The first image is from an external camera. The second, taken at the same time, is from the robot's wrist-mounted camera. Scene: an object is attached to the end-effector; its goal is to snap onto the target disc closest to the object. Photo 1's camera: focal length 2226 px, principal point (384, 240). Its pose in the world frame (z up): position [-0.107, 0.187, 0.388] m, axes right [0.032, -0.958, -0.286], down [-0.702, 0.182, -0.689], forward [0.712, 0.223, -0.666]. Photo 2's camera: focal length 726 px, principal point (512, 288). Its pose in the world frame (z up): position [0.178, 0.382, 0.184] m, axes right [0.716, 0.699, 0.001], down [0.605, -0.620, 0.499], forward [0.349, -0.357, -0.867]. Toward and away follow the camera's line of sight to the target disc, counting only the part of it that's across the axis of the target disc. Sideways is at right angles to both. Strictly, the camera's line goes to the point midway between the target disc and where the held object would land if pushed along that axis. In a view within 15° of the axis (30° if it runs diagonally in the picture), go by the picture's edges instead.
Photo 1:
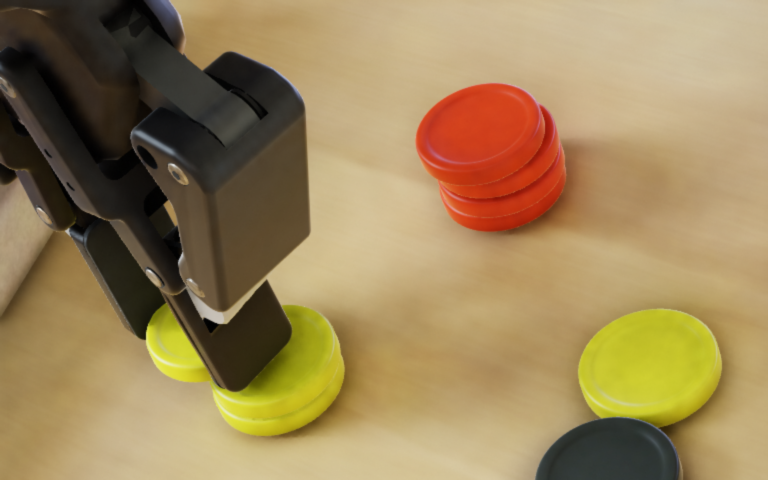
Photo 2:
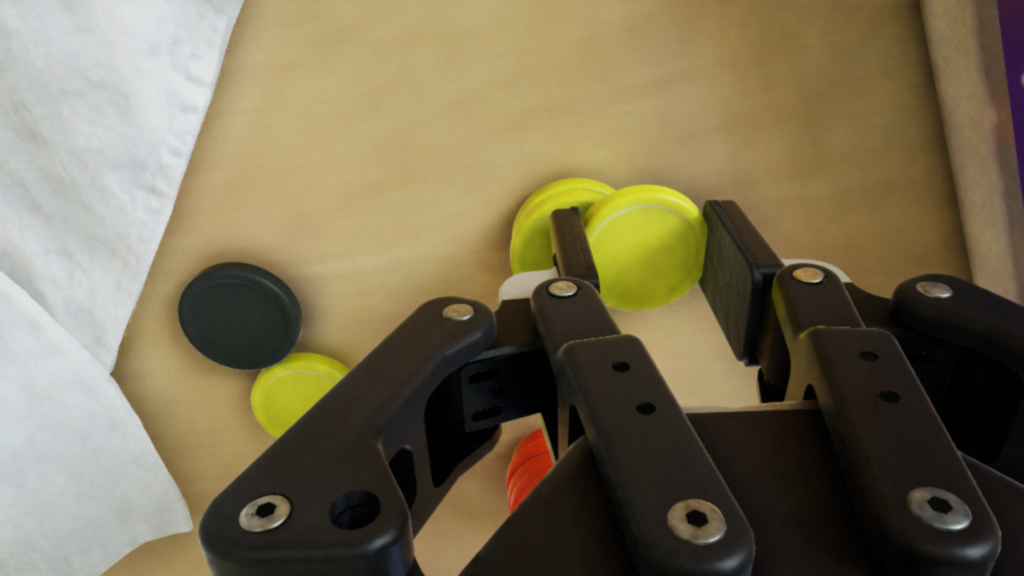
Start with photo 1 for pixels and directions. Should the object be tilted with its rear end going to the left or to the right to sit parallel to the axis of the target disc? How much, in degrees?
Left, 3°
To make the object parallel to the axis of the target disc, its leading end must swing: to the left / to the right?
Right
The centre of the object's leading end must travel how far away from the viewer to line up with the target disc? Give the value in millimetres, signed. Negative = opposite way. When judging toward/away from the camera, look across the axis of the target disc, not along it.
-11.8
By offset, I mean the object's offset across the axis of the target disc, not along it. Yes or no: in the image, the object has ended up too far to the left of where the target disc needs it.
Yes
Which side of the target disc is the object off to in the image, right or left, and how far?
Left, 9.7 mm
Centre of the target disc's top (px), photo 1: (269, 352)
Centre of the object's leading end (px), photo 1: (215, 336)
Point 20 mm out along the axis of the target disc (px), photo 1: (242, 295)
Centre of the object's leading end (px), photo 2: (638, 244)
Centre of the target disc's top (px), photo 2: (576, 259)
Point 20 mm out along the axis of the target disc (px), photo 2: (583, 301)
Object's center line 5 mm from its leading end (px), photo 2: (642, 255)
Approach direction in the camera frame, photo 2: [0.00, -0.50, 0.87]
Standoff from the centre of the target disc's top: 1.8 mm
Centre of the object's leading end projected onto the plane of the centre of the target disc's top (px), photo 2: (637, 241)
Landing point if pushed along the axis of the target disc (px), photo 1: (218, 340)
